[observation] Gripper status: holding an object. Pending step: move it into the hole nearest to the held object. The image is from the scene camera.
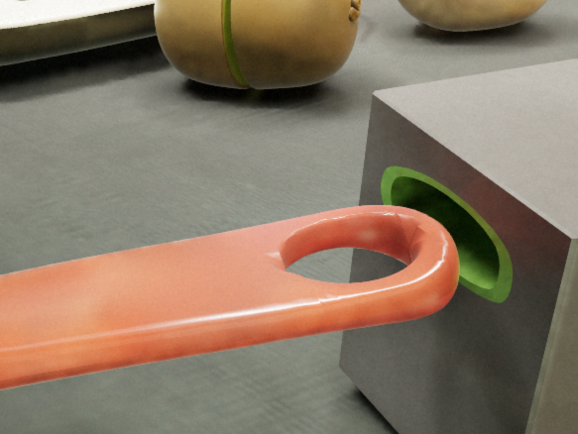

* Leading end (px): (443, 245)
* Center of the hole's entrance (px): (441, 226)
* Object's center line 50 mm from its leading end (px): (93, 317)
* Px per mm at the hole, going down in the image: 7.1
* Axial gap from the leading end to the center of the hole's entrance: 3.3 mm
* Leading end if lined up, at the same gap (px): (421, 231)
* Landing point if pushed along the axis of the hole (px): (463, 241)
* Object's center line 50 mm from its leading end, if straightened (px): (96, 321)
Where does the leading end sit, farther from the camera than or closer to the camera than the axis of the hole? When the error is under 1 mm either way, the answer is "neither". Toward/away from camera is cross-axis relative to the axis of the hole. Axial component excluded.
Closer
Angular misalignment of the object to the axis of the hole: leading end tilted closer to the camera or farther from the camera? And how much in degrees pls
Closer, 1 degree
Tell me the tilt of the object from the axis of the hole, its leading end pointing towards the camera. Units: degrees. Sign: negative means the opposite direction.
1
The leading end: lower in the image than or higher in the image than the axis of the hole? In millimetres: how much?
Lower, 2.6 mm
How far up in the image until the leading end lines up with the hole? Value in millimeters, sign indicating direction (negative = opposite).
2.6
